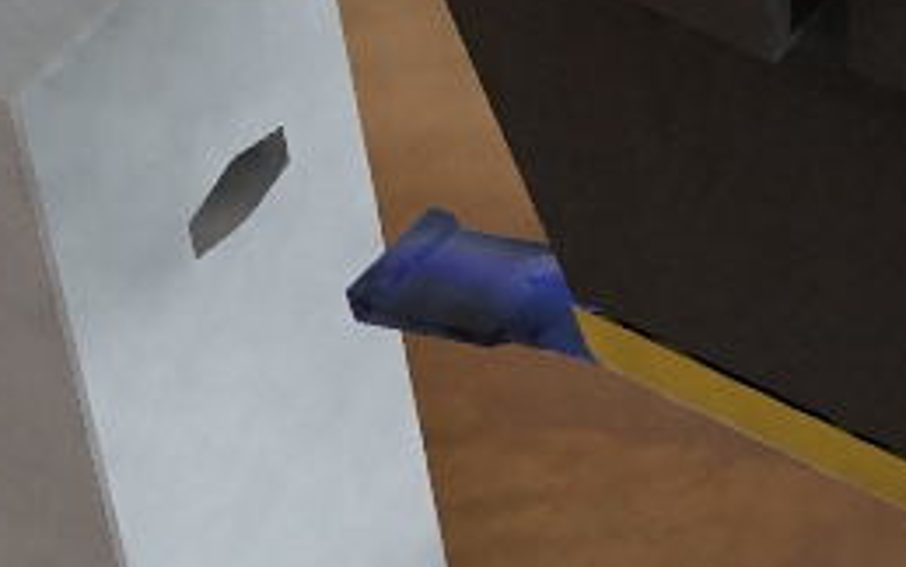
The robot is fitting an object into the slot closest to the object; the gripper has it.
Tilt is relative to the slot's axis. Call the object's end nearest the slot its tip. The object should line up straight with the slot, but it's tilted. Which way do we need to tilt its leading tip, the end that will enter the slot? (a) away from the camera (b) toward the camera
b
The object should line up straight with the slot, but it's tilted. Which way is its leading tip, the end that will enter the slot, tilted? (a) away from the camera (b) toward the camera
a
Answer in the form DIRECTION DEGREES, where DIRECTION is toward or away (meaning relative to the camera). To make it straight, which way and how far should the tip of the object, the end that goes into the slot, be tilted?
toward 7
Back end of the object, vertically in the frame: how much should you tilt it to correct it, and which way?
5°, down
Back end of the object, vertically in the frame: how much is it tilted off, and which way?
5°, up
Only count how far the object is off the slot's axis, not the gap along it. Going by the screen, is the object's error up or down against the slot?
The error is down on the screen.
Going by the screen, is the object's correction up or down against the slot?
The correction is up on the screen.
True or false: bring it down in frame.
False
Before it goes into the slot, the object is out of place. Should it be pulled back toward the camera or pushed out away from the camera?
Pushed out
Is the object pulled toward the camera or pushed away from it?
pulled
